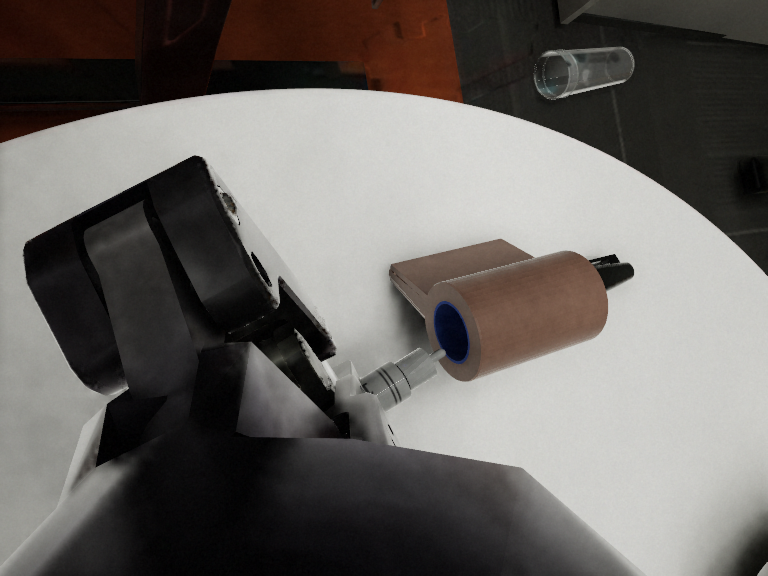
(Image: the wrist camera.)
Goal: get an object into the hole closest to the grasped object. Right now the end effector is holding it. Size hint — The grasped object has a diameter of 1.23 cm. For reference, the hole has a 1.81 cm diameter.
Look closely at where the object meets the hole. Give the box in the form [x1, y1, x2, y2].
[350, 240, 490, 380]
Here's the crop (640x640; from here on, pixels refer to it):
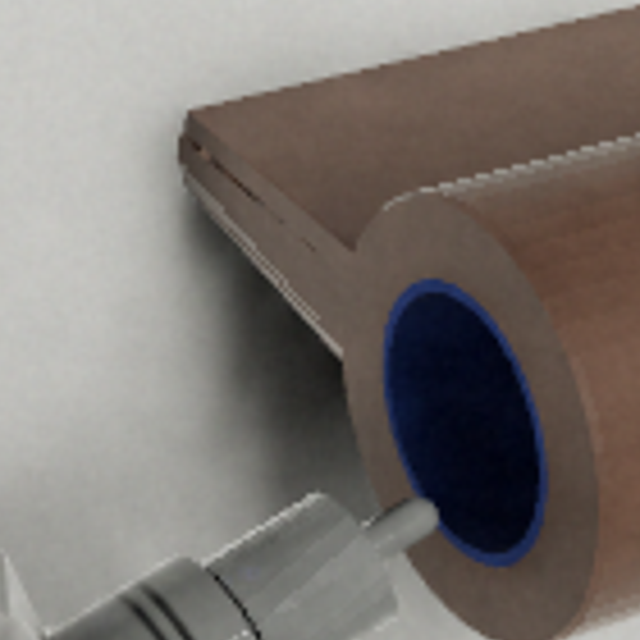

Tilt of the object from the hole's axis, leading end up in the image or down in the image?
up

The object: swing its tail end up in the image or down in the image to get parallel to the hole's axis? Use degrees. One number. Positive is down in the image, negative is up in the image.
-14

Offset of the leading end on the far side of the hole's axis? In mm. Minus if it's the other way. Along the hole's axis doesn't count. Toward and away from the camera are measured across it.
0

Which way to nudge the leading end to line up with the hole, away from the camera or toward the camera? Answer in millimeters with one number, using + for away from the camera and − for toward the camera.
0

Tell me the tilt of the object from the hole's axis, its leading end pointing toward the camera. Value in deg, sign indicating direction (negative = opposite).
+8

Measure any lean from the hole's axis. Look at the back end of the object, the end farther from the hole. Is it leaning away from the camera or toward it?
Away

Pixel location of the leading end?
(434, 506)

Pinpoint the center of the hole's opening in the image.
(461, 423)

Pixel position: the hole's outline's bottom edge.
(502, 553)

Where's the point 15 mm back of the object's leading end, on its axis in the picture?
(248, 622)

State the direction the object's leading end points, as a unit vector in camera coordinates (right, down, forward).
[0.83, -0.47, 0.30]

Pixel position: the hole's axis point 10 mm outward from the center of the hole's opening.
(333, 461)

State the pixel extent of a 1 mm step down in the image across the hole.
15.0

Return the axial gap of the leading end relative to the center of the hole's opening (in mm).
4 mm

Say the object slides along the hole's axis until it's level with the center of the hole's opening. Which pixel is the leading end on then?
(484, 490)

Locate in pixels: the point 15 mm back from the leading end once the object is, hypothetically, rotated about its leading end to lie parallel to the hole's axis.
(236, 568)
